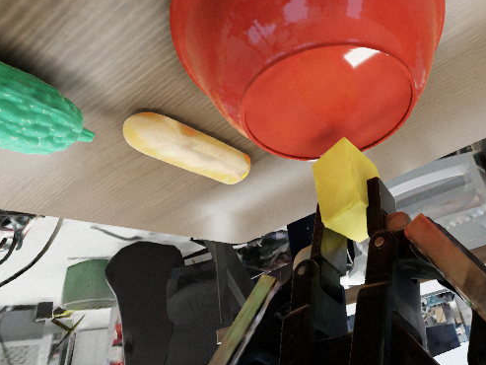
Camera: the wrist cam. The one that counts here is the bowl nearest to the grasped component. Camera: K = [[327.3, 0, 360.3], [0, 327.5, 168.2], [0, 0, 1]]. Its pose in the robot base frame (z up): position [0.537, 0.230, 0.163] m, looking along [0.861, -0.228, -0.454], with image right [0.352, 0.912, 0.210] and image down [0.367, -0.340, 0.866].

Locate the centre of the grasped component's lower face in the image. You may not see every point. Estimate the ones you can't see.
[345, 165]
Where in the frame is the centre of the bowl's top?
[331, 113]
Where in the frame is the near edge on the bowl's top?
[317, 49]
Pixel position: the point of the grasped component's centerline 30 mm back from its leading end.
[356, 212]
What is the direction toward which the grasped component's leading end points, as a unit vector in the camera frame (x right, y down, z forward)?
[-0.22, -0.83, 0.51]
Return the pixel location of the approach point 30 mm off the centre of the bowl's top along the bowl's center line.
[341, 160]
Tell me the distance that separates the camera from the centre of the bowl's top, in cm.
18.3 cm
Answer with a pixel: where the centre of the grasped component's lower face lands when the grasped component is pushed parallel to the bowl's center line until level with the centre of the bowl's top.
[338, 134]
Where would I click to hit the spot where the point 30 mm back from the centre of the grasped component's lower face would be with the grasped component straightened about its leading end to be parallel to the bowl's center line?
[355, 213]
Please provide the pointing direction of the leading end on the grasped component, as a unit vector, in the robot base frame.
[0.06, -0.03, -1.00]
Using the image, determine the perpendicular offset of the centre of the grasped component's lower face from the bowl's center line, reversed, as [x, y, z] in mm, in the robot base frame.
[-20.5, 5.1, 0.0]
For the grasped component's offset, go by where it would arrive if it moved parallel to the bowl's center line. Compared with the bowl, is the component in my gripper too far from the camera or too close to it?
It's too far from the camera.
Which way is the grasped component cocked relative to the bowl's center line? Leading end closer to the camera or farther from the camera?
farther
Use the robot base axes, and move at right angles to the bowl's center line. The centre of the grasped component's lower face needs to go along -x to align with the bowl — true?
yes
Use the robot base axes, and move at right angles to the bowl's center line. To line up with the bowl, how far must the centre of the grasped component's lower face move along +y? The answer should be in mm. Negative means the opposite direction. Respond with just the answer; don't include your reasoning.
5.1
